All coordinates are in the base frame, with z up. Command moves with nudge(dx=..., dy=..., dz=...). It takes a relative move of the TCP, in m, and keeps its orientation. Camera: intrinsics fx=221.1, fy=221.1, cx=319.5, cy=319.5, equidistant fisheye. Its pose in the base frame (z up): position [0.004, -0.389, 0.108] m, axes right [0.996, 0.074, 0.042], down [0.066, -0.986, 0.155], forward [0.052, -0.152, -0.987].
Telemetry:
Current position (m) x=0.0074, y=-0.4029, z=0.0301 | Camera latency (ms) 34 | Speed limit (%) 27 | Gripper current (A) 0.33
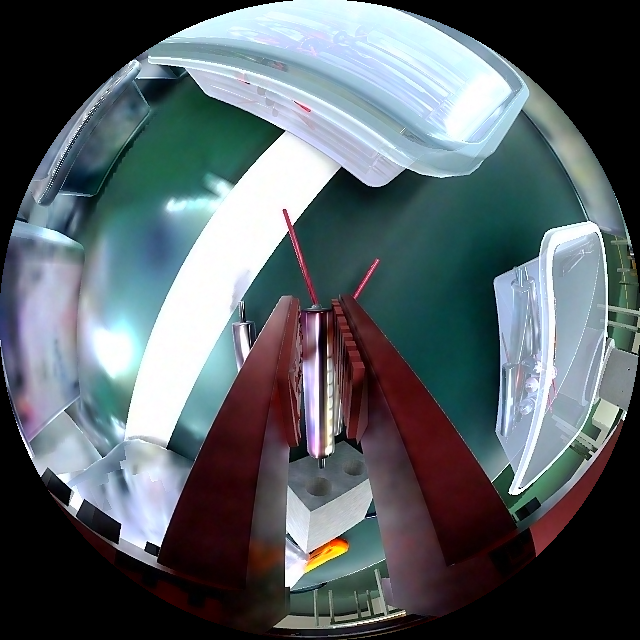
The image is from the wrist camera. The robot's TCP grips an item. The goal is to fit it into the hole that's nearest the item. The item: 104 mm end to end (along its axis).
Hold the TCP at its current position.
nudge(dx=0.0000, dy=0.0000, dz=0.0000)
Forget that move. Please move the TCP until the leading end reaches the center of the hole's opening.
nudge(dx=-0.0006, dy=-0.0121, dz=0.0024)
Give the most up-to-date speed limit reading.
27%
